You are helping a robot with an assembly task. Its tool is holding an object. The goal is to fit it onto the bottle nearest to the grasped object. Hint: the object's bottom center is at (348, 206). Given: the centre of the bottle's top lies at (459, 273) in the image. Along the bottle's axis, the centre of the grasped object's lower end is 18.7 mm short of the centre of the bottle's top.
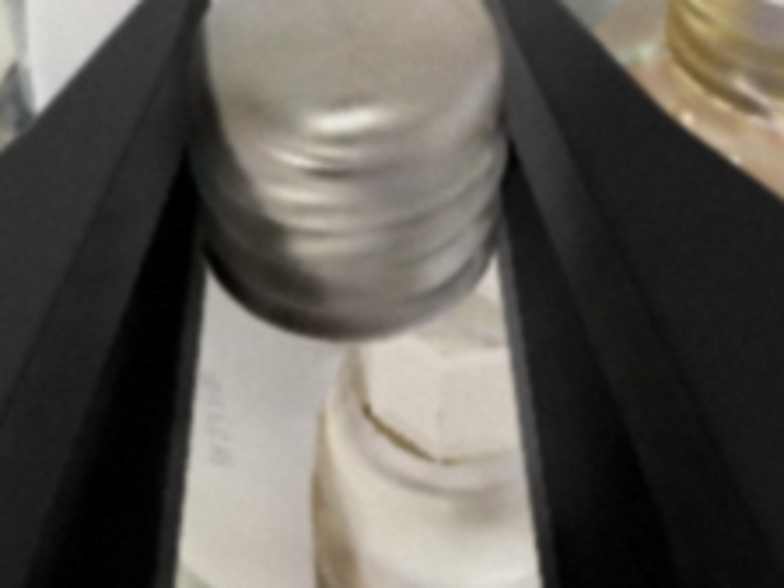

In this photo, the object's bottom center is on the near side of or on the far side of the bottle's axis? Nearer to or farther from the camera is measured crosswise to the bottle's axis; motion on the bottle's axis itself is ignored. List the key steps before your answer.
Bottom at (348, 206), bottle at (459, 273)
Gap along the axis ≈ 18.7 mm
Pushed straight on, it lands at (350, 335)
Its miss has a component of 65.5 px to the near side
Scale that way ≈ 9.38 px/mm
Offset = 65.5 / 9.38 = 7.0 mm
So: Near side
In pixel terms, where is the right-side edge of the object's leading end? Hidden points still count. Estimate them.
(499, 213)
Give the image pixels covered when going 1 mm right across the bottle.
10.2
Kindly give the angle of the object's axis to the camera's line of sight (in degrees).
39°
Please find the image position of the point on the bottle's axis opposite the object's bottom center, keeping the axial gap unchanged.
(466, 145)
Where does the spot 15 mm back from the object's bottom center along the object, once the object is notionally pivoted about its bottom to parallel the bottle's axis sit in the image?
(345, 85)
